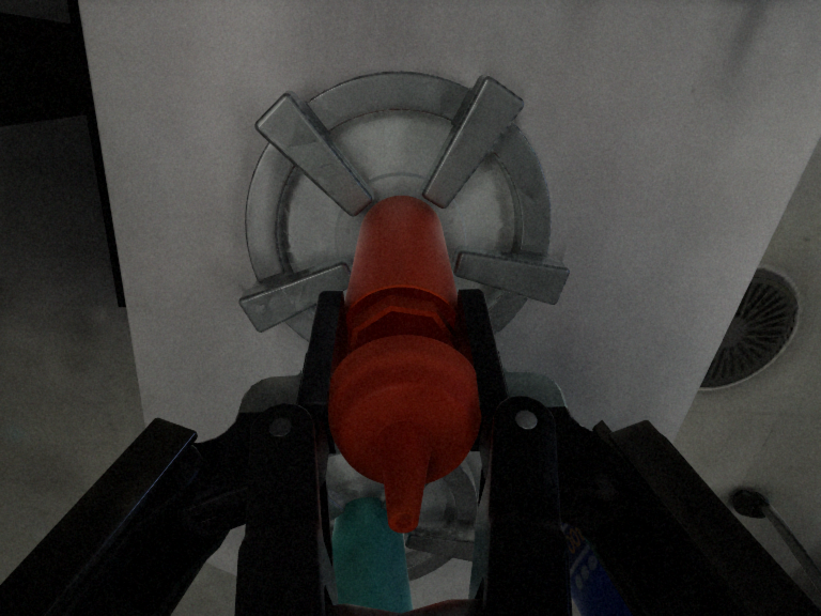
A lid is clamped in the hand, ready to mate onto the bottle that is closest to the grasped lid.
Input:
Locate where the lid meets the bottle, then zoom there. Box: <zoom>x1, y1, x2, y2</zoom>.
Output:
<zoom>340, 260, 650, 570</zoom>
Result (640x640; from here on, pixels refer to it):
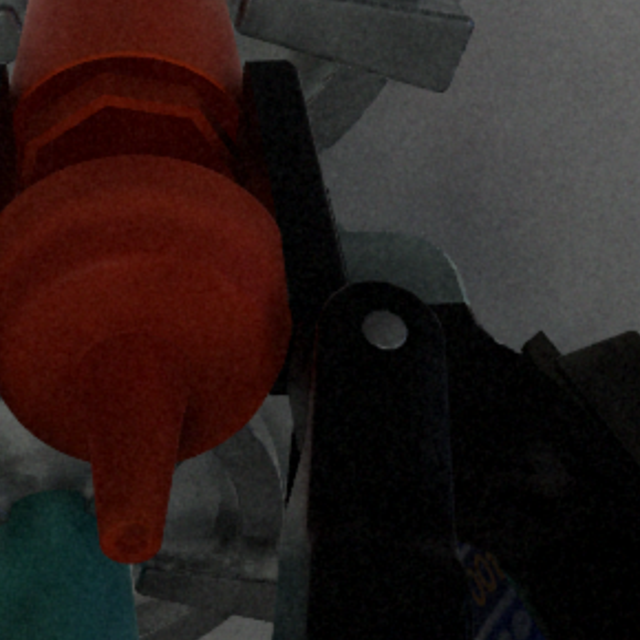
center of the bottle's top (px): [128, 199]
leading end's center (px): [134, 289]
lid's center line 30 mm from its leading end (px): [144, 513]
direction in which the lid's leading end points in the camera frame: [-0.04, -0.44, 0.90]

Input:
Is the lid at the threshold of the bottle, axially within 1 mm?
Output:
no
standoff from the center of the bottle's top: 14.6 mm
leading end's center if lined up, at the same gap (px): [134, 270]
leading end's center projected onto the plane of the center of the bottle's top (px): [128, 217]
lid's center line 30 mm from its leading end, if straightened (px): [150, 513]

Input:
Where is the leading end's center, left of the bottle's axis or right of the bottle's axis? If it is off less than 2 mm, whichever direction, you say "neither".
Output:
neither

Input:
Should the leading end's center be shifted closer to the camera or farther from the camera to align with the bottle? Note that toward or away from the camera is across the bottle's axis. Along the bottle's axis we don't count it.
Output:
closer

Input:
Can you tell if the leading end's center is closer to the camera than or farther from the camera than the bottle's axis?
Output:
farther

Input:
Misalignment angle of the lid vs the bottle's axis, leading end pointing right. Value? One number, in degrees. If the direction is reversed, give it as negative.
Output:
1
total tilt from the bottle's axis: 1°
